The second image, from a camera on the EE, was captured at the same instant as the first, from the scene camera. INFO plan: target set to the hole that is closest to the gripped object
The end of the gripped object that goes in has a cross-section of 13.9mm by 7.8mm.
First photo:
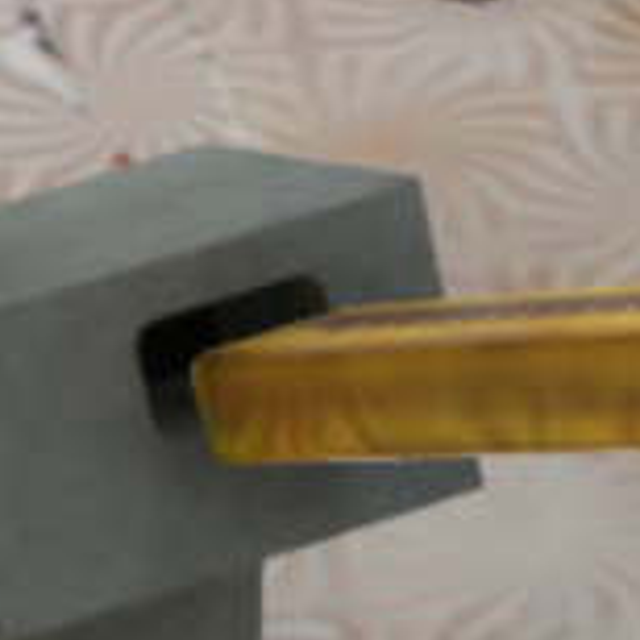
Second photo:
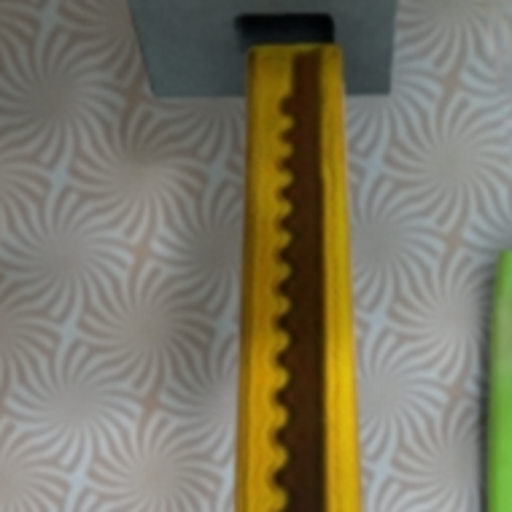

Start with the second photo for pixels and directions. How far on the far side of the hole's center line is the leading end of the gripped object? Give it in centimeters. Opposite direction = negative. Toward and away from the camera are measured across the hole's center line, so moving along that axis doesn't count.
0.20
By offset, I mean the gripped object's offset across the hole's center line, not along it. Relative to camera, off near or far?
Far
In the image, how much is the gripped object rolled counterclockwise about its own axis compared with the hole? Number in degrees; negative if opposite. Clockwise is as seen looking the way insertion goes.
0
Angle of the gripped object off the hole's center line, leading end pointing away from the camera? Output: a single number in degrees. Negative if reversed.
7
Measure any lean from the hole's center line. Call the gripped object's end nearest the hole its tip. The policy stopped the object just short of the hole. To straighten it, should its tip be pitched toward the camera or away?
Its tip should be pitched toward the camera.
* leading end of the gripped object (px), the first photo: [284, 385]
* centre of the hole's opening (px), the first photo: [239, 357]
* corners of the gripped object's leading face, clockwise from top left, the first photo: [179, 358], [358, 302], [387, 412], [210, 470]
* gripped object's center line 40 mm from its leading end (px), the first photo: [551, 371]
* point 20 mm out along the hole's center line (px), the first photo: [371, 387]
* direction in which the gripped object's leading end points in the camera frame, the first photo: [-0.41, -0.01, 0.91]
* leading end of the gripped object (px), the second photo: [295, 61]
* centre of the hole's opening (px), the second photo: [284, 35]
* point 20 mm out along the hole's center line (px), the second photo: [283, 147]
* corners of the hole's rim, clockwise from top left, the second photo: [231, 14], [333, 13], [334, 54], [237, 55]
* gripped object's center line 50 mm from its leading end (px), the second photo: [297, 351]
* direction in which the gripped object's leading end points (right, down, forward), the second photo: [-0.03, -0.86, 0.50]
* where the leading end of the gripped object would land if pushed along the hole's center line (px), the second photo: [295, 45]
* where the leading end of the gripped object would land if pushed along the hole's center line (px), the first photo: [264, 381]
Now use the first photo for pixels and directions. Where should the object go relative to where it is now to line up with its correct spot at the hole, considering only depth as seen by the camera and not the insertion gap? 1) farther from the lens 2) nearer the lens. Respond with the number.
2
